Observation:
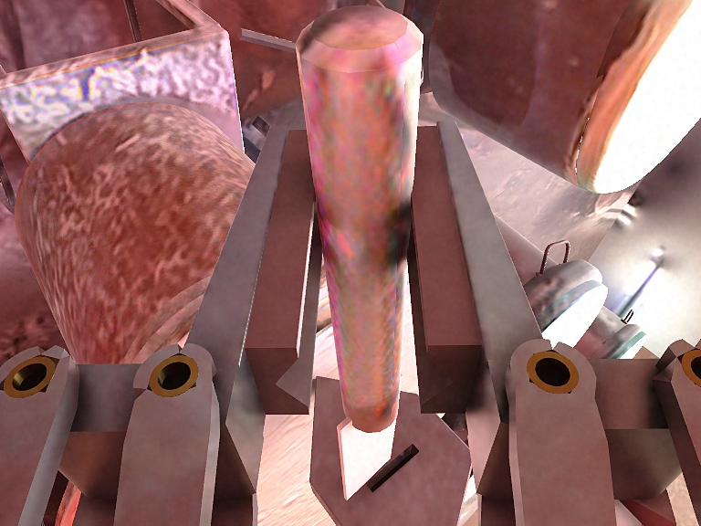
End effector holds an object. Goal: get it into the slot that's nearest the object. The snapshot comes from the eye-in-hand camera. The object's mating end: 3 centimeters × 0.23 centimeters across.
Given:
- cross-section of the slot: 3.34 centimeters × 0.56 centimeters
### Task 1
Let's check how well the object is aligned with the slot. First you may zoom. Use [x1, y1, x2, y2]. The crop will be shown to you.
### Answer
[300, 316, 510, 526]
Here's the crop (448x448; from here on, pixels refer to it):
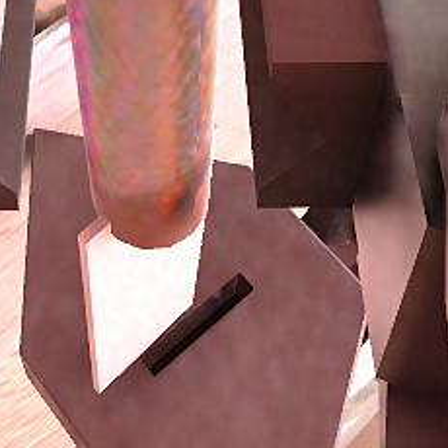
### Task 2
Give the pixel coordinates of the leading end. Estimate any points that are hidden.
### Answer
(144, 344)
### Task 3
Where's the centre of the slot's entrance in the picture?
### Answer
(198, 322)
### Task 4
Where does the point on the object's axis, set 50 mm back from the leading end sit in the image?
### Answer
(143, 268)
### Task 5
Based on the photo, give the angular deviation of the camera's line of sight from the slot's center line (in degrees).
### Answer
18°
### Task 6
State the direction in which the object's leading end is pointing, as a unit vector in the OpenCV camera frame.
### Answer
[0.03, 0.63, 0.78]
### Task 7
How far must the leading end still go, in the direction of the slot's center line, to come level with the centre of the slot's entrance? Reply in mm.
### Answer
13 mm
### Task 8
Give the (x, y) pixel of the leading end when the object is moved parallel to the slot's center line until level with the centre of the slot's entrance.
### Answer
(144, 361)
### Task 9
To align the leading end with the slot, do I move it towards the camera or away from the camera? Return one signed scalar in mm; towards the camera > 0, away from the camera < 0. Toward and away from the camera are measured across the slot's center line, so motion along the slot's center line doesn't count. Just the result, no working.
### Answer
-10
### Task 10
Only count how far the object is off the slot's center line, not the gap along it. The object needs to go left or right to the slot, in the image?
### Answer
Right
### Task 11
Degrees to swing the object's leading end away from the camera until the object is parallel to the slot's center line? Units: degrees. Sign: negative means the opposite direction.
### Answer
-1
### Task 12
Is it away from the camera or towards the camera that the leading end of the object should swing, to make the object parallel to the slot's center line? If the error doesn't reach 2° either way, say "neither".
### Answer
neither
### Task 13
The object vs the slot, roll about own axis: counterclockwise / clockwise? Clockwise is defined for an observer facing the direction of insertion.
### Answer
Counterclockwise
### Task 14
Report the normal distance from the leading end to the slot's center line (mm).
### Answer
16 mm
